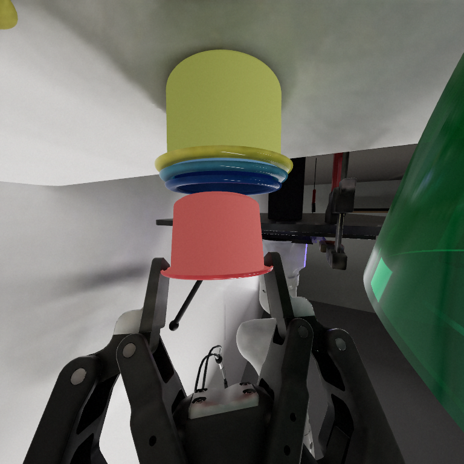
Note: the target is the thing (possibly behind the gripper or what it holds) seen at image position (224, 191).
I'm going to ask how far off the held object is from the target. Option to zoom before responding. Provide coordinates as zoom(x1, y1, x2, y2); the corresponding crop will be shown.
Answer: zoom(120, 100, 330, 310)
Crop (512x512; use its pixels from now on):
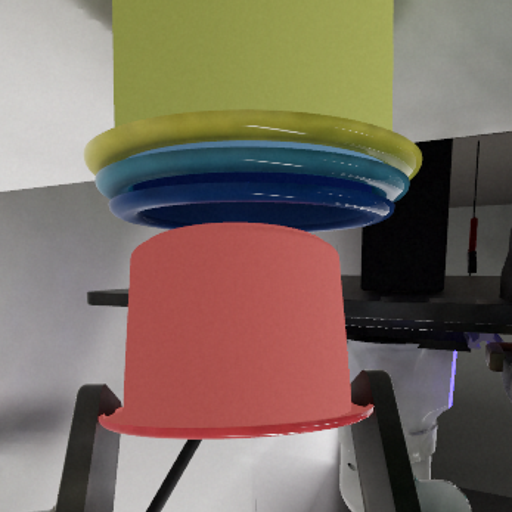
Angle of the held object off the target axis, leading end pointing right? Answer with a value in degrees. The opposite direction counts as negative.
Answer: -1
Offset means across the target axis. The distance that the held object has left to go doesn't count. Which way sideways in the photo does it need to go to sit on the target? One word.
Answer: right
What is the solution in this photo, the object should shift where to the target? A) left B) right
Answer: B
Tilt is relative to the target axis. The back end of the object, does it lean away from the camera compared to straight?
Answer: No
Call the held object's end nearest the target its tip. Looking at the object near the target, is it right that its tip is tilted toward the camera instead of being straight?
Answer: No
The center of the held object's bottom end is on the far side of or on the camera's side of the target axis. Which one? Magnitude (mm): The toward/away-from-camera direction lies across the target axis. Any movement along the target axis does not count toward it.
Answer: Hard to tell from this view: probably between 6.0 mm to the camera's side and 8.0 mm to the far side. A closer look or another angle would help.
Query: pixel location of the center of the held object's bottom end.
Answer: [237, 255]
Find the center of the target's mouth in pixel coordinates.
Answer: [254, 222]
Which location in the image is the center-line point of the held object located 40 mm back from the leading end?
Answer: [240, 400]
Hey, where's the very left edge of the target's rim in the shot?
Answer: [139, 221]
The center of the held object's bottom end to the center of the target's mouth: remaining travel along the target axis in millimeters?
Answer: 9.1 mm
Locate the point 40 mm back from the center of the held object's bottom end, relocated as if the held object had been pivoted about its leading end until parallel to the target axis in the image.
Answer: [239, 393]
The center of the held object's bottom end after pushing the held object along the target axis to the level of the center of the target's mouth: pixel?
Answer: [236, 222]
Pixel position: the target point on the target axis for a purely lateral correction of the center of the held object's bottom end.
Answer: [254, 255]
